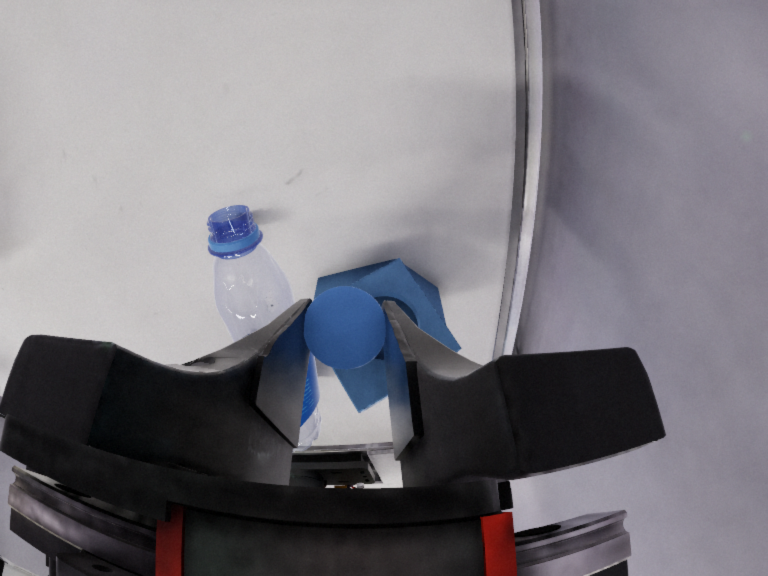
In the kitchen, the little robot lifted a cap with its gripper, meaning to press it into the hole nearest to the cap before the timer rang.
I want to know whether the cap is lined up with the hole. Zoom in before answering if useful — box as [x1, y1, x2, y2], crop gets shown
[230, 250, 470, 490]
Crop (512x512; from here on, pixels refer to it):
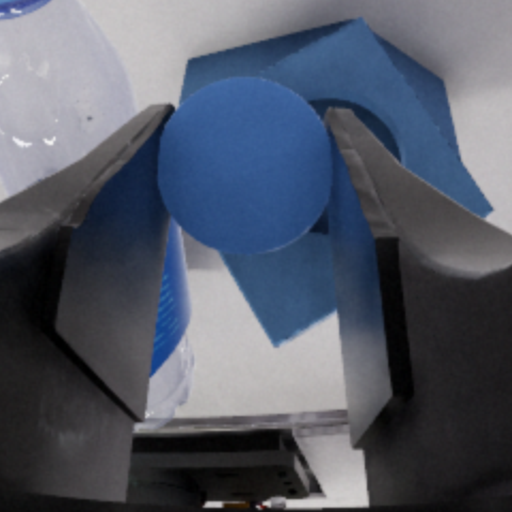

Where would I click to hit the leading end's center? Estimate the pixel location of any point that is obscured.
(249, 169)

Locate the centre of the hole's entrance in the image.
(329, 158)

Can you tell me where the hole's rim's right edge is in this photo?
(405, 158)

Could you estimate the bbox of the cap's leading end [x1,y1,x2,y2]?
[166, 86, 334, 253]

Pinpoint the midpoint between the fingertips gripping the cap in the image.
(247, 96)

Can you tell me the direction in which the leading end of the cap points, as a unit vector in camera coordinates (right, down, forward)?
[-0.01, 0.19, 0.98]

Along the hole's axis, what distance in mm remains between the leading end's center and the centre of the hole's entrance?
33 mm

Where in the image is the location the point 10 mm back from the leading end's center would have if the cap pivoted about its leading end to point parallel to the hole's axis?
(244, 155)

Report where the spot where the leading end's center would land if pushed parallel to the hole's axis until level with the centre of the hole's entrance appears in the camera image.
(261, 204)

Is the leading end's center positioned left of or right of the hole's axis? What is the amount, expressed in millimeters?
left, 16 mm

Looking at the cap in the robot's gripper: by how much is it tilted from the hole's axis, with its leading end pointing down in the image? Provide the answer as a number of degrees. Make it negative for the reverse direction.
-10.6

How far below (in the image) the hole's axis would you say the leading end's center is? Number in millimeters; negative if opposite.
11

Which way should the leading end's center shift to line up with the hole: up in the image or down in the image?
up

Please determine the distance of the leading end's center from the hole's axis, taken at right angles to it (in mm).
20 mm
